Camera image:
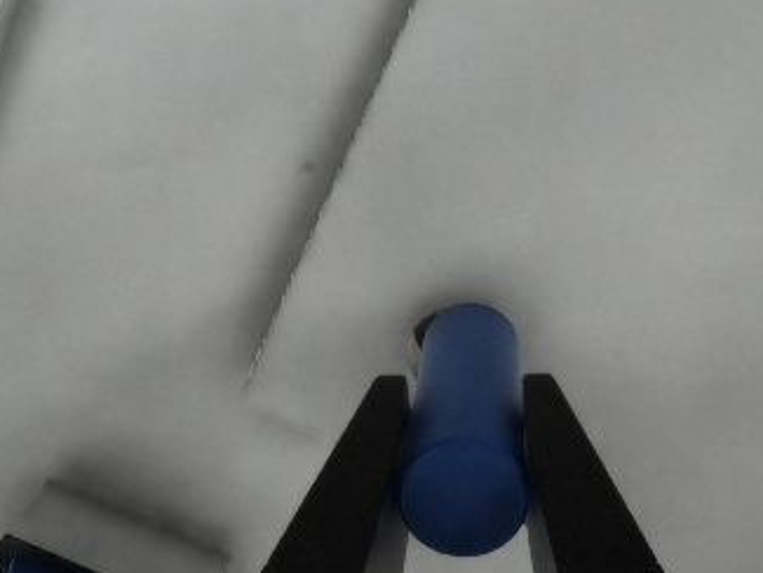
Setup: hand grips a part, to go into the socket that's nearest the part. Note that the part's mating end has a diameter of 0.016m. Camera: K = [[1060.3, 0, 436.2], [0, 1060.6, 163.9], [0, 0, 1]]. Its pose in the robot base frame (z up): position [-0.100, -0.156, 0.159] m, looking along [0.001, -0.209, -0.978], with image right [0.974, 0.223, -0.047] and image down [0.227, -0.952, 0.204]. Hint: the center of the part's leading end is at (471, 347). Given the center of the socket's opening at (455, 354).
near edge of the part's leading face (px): (473, 301)
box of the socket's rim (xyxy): [407, 307, 504, 399]
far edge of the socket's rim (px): (453, 399)
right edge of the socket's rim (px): (504, 357)
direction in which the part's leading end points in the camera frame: [0.05, -0.19, 0.98]
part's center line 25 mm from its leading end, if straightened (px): (468, 412)
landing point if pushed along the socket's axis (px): (471, 335)
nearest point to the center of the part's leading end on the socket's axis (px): (454, 366)
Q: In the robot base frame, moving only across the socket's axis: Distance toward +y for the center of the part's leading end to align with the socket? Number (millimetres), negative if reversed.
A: -4.0
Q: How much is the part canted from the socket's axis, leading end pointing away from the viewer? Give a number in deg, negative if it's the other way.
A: 1
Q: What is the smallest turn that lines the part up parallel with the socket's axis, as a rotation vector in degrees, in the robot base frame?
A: [1, 0, 0]
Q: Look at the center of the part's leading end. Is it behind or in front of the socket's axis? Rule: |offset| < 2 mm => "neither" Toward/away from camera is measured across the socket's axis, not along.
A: in front
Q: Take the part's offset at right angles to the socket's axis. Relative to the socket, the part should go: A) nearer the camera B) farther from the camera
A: B
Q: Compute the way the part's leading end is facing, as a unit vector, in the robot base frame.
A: [0.01, -0.01, -1.00]
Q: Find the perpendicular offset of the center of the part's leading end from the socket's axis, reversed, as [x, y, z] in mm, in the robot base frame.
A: [-1.9, -4.0, 0.0]
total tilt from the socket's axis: 1°
